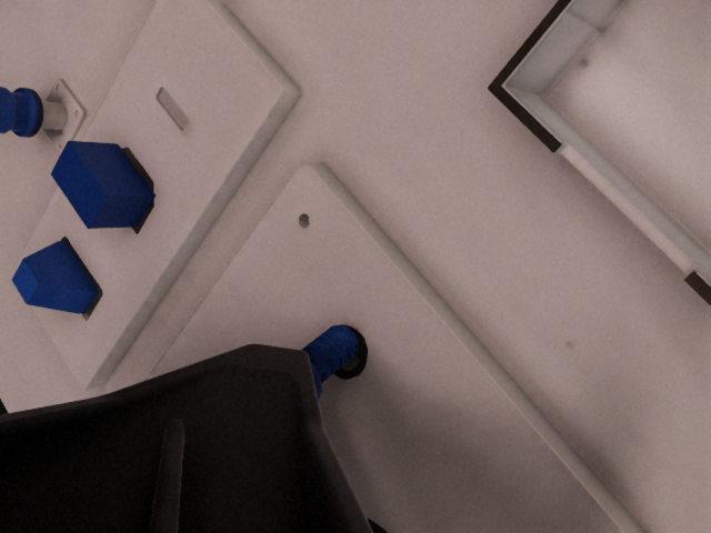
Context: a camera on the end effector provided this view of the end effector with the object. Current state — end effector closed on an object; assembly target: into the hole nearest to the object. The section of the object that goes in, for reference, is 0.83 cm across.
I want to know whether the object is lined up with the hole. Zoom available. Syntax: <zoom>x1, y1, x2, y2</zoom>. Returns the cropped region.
<zoom>280, 270, 410, 400</zoom>
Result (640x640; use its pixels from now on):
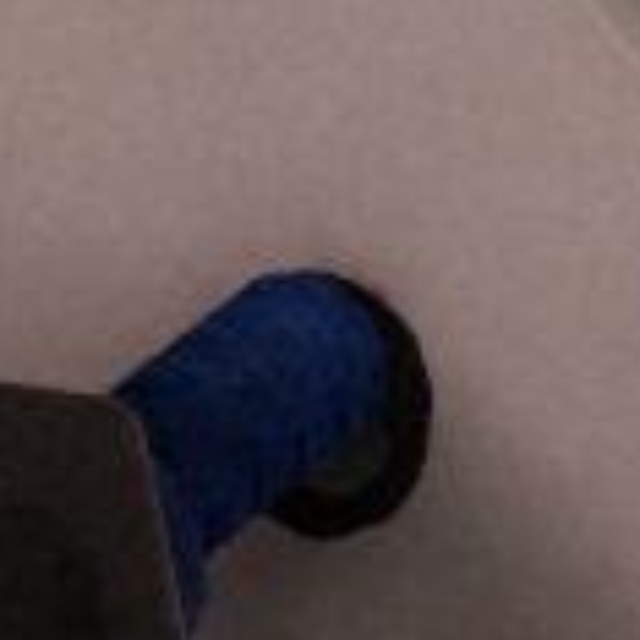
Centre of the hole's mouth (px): (317, 405)
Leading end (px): (309, 351)
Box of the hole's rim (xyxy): [242, 311, 395, 497]
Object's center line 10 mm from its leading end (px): (199, 440)
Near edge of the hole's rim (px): (391, 384)
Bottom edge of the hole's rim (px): (343, 497)
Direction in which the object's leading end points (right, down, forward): [0.47, -0.31, 0.83]
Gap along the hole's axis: 2.3 mm
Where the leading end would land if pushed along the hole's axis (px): (338, 343)
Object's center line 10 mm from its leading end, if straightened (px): (177, 387)
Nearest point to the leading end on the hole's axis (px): (288, 413)
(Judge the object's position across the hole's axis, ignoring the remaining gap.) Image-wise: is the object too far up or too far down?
Too far up
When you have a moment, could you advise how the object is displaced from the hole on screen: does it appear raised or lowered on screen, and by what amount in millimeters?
Raised, 2.5 mm
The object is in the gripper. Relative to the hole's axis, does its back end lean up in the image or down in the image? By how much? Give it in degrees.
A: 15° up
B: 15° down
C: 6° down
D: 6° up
B
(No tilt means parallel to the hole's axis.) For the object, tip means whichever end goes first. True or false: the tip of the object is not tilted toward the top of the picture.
False
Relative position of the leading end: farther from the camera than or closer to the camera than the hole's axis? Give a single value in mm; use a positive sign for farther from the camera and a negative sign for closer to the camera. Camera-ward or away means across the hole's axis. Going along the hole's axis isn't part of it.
-2.1
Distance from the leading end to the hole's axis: 3.3 mm
